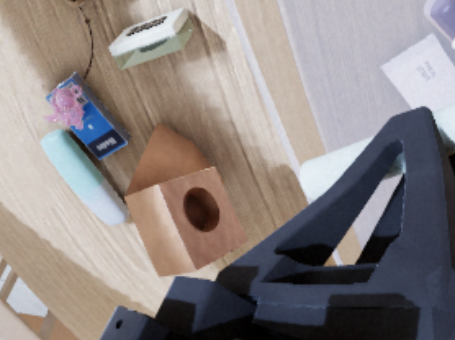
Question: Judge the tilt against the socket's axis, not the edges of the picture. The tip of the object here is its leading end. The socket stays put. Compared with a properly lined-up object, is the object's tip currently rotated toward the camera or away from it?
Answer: The tip is rotated 4° away from the camera.
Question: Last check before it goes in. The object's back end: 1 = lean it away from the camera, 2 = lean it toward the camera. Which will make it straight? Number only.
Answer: 1
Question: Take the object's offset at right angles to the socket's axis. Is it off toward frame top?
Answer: No
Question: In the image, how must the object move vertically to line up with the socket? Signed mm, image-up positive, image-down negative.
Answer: +3.9 mm
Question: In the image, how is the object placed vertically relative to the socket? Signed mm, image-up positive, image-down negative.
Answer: -3.9 mm
